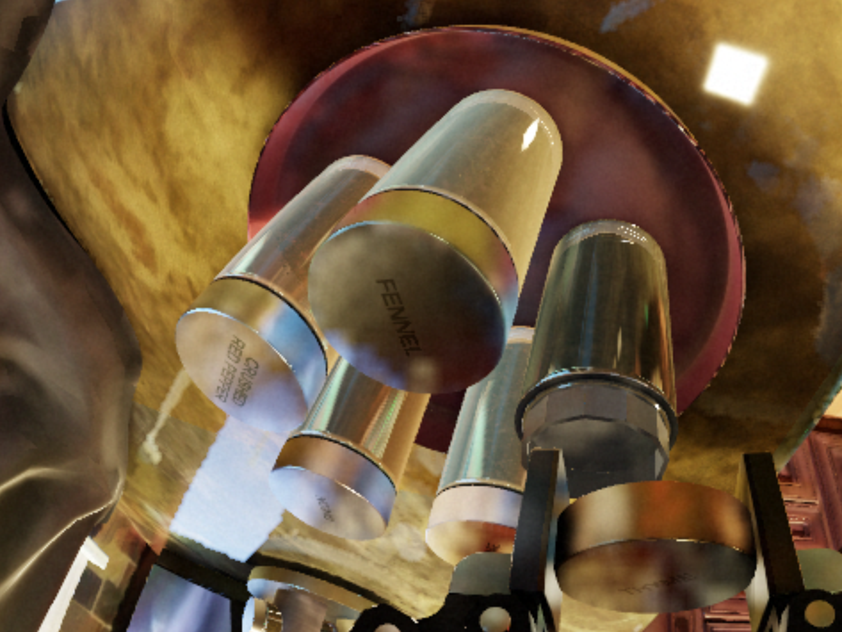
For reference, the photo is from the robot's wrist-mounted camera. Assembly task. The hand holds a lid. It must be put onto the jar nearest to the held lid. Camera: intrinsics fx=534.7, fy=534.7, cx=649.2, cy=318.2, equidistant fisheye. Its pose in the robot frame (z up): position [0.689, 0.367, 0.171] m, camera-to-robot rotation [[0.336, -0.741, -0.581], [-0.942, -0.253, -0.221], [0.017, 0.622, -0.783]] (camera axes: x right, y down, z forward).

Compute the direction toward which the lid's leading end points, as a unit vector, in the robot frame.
[0.03, 0.03, -1.00]
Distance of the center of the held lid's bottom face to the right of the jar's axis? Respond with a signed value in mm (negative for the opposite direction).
14.5
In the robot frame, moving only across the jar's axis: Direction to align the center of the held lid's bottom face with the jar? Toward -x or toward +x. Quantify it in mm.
7.2 mm -x
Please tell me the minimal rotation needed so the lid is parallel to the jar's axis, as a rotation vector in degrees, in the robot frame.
[-2, 2, 0]
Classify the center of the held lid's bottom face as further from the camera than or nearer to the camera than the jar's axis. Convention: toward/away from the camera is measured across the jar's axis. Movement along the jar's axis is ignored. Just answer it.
nearer
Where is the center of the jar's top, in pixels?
(593, 463)
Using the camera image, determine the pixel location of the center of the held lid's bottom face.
(654, 531)
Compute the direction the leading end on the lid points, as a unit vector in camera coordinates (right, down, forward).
[-0.03, -0.65, 0.76]
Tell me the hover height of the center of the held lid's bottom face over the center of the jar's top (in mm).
20.7
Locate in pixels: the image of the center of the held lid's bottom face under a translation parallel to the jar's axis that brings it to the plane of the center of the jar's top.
(652, 457)
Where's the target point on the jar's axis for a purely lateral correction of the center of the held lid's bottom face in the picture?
(589, 536)
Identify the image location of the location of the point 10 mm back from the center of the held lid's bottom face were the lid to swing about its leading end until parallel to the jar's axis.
(655, 571)
